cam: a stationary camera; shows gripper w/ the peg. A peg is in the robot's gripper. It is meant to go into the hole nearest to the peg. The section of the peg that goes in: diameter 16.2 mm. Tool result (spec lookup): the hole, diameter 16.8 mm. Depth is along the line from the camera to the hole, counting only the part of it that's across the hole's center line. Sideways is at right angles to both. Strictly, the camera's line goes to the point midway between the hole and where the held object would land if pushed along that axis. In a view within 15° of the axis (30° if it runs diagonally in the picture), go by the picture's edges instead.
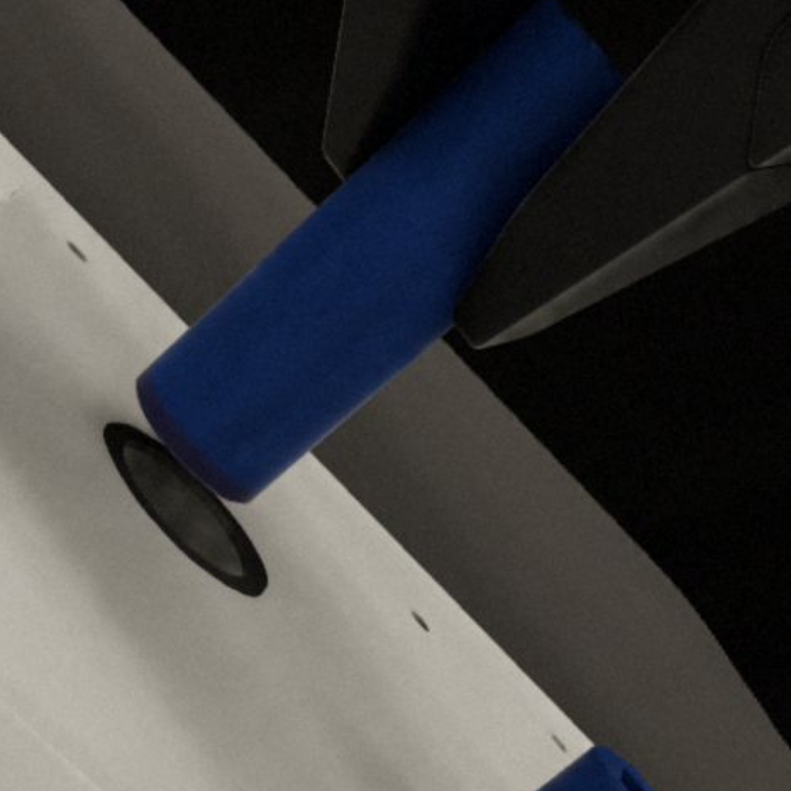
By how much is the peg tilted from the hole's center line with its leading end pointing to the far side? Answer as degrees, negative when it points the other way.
2

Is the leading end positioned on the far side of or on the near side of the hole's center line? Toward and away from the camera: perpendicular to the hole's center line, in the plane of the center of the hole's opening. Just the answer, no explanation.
far side

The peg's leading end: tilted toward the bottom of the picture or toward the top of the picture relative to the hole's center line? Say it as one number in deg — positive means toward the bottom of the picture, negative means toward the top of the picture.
-1

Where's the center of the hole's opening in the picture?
(187, 508)

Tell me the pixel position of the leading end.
(192, 441)

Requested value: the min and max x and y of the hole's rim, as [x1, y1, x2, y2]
[124, 440, 248, 576]

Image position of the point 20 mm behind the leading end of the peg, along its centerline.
(346, 302)

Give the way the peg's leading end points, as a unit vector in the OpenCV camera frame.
[-0.73, 0.60, 0.33]

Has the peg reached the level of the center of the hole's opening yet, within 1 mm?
no

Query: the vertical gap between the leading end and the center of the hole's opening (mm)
4.2

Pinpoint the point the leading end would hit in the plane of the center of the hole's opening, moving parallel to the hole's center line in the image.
(161, 470)
